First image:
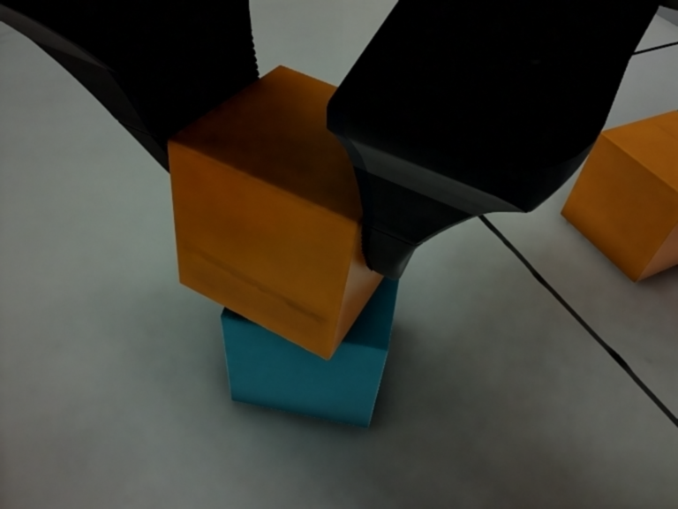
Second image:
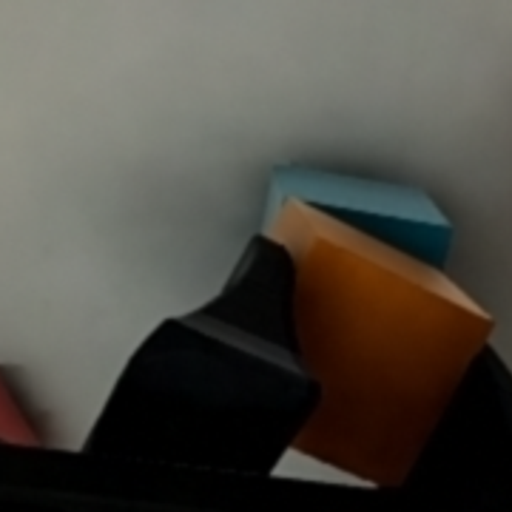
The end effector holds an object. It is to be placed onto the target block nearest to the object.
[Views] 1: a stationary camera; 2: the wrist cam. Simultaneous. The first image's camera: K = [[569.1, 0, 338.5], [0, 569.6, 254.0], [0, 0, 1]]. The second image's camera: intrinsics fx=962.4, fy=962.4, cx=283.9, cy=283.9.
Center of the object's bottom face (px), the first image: [295, 268]
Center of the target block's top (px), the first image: [321, 271]
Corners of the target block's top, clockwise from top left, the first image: [265, 205], [407, 232], [388, 352], [218, 317]
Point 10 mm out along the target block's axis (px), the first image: [323, 244]
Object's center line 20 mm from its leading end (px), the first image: [302, 207]
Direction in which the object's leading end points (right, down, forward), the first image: [-0.14, 0.71, 0.69]
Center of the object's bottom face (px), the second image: [324, 309]
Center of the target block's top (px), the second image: [351, 295]
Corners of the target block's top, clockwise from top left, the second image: [283, 196], [456, 227], [414, 386], [250, 360]
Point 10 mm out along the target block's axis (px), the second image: [357, 309]
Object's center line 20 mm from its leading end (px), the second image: [340, 337]
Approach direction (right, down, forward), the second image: [-0.06, -0.31, 0.95]
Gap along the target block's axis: 3.1 mm
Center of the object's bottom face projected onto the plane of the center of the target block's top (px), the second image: [323, 304]
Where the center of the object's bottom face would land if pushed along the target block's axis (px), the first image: [295, 276]

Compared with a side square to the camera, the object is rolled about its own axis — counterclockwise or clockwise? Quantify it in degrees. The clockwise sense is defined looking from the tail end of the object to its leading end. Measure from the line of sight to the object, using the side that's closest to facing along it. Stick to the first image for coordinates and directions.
25° clockwise

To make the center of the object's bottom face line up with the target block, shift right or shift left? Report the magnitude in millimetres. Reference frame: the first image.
6.5 mm right

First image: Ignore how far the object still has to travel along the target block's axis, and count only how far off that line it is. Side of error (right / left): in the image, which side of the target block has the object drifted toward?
Left

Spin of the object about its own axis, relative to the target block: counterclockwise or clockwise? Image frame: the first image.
Clockwise

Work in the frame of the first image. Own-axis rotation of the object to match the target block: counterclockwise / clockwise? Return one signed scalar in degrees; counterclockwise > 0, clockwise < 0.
17

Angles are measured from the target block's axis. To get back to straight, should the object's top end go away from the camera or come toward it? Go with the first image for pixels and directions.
Toward

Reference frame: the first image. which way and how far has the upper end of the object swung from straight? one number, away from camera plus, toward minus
+3°

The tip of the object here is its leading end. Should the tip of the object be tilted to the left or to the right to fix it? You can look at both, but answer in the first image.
The tip should be tilted to the right.

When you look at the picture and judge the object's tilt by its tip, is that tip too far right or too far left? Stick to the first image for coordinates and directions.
The tip is too far left.

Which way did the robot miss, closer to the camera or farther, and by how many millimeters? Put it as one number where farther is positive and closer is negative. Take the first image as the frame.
-2.4 mm
